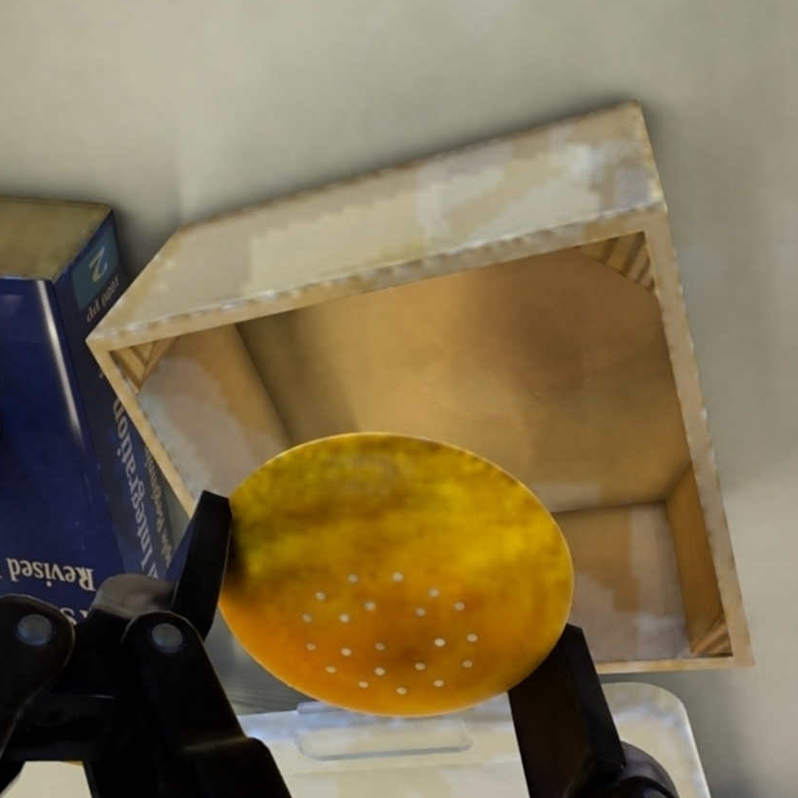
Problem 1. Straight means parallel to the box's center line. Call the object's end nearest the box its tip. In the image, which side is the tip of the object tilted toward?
Left

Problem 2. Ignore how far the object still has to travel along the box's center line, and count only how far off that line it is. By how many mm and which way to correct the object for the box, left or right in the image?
6.6 mm right

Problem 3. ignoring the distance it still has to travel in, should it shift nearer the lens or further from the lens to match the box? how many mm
further from the lens, 11.7 mm
